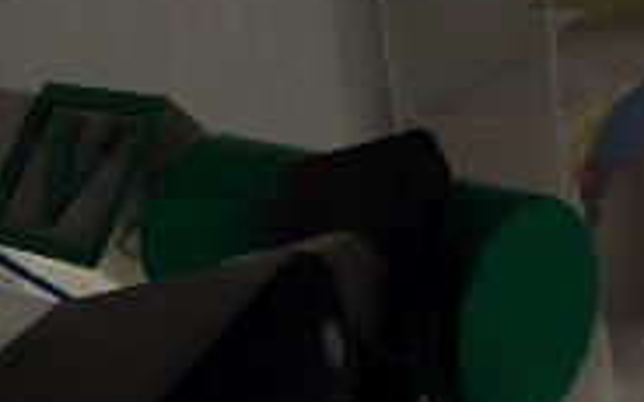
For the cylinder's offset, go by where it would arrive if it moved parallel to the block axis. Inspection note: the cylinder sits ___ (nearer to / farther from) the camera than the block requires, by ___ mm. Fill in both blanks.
Nearer to, 3.6 mm

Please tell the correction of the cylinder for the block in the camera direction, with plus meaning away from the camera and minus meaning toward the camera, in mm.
+3.6 mm

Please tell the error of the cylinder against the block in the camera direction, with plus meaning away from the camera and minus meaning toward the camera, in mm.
-3.6 mm

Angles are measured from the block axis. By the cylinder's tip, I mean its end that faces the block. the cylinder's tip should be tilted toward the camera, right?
yes

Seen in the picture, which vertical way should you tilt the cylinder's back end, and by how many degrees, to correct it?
Up, 3°

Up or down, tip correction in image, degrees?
Down 3°
